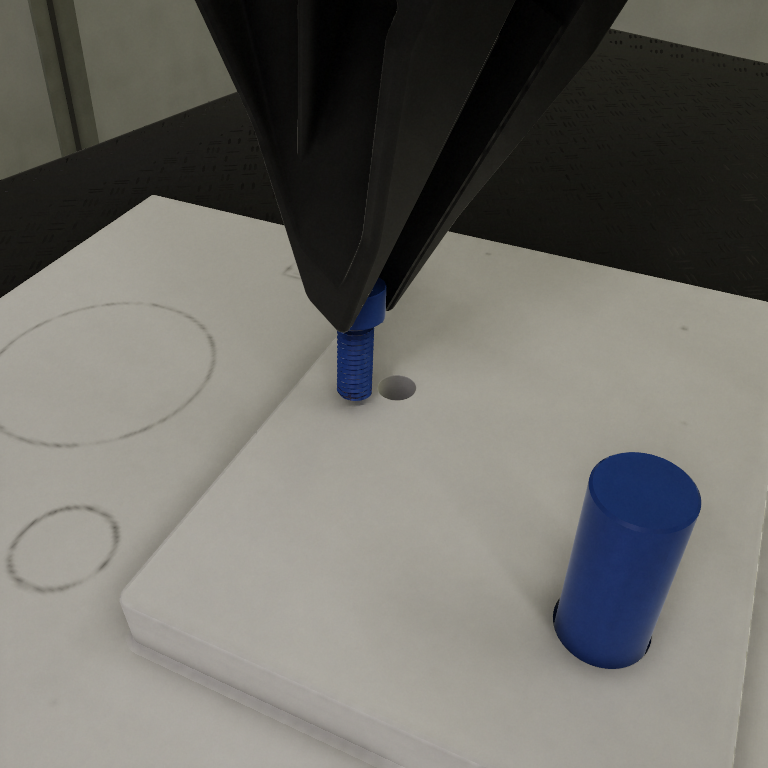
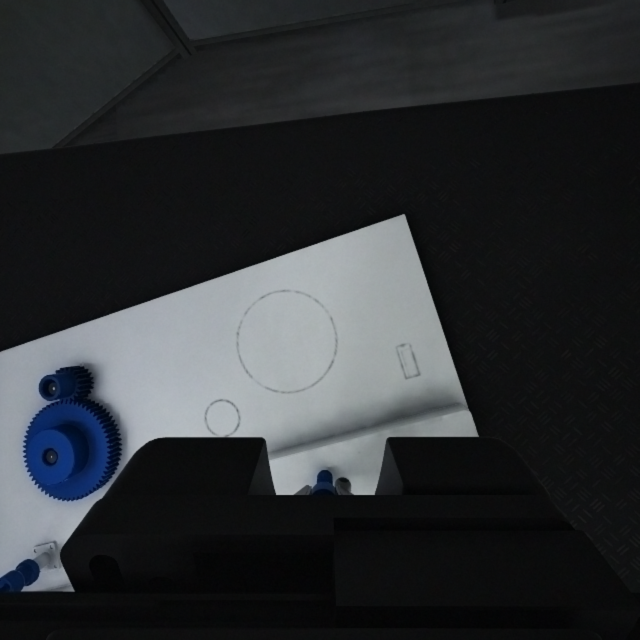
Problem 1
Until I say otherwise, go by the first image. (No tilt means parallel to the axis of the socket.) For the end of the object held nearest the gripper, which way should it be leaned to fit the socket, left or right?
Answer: left
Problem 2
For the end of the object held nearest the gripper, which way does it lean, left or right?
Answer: right
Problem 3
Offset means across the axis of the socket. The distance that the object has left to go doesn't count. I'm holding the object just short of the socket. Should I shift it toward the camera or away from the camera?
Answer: I should shift it away from the camera.
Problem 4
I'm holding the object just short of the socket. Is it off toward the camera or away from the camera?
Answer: It's off toward the camera.
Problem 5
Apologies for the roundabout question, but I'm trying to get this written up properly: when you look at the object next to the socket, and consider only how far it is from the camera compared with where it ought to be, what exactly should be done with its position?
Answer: Move it farther from the camera
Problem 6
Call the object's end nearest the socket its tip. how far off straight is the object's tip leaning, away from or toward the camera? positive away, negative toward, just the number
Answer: -5°
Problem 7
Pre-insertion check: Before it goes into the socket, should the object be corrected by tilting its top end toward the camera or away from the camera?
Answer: Its top end should be tilted 5° toward the camera.
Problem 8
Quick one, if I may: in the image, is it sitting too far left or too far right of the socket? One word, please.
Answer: left
